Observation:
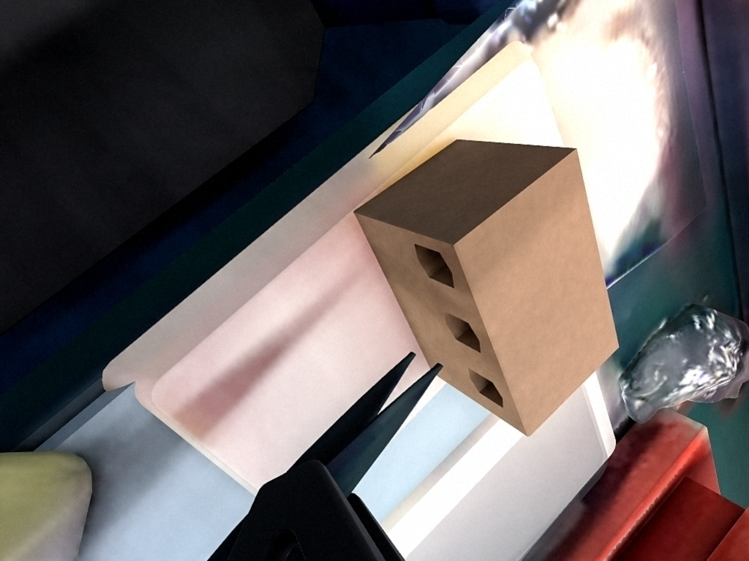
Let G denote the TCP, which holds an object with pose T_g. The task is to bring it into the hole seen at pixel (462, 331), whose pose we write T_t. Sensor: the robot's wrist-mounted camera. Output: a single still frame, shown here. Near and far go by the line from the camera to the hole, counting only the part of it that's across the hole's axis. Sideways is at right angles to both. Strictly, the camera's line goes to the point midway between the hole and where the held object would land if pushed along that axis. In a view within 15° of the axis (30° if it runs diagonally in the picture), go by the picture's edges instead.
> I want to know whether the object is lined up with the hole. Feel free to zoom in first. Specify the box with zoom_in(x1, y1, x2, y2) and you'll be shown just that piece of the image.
zoom_in(300, 250, 600, 550)
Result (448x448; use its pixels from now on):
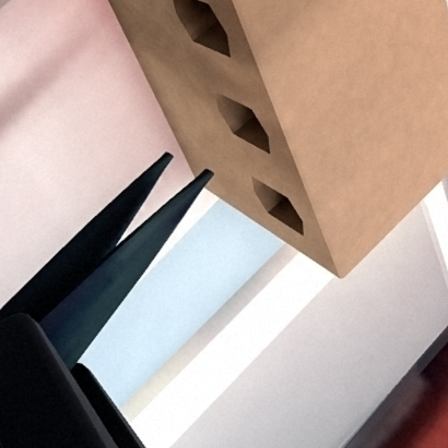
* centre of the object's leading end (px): (190, 161)
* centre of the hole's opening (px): (242, 122)
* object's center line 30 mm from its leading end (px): (63, 307)
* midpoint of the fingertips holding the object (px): (17, 359)
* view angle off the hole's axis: 69°
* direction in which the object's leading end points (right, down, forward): [0.66, -0.68, 0.32]
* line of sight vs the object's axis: 74°
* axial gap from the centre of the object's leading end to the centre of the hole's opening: 15 mm
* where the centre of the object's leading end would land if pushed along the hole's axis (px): (254, 106)
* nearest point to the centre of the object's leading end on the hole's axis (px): (181, 174)
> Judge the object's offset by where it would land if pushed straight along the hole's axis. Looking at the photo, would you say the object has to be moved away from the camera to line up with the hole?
Yes
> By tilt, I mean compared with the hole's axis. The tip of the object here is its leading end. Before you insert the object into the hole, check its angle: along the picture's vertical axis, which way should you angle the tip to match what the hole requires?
Down
